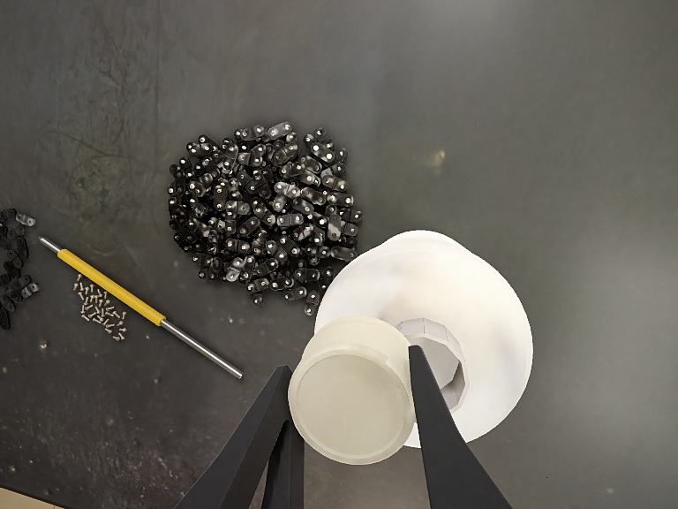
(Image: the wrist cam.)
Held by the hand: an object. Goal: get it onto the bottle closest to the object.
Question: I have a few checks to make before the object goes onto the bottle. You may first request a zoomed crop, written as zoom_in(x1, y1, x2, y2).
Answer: zoom_in(240, 199, 550, 509)
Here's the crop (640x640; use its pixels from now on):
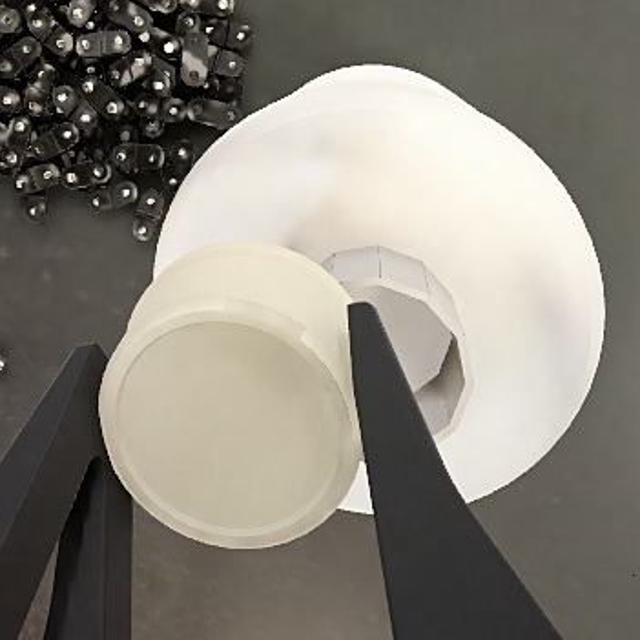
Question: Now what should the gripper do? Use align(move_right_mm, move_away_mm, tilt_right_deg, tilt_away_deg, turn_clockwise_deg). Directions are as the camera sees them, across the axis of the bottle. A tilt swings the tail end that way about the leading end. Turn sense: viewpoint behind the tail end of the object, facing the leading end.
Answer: align(20.5, -0.3, -1, -2, 0)
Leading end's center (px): (249, 354)
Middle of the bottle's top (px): (373, 370)
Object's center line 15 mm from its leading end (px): (236, 395)
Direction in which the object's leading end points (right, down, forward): [0.19, -0.12, 0.98]
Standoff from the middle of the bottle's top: 4.0 mm
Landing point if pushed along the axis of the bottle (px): (252, 345)
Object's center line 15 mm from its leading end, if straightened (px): (234, 392)
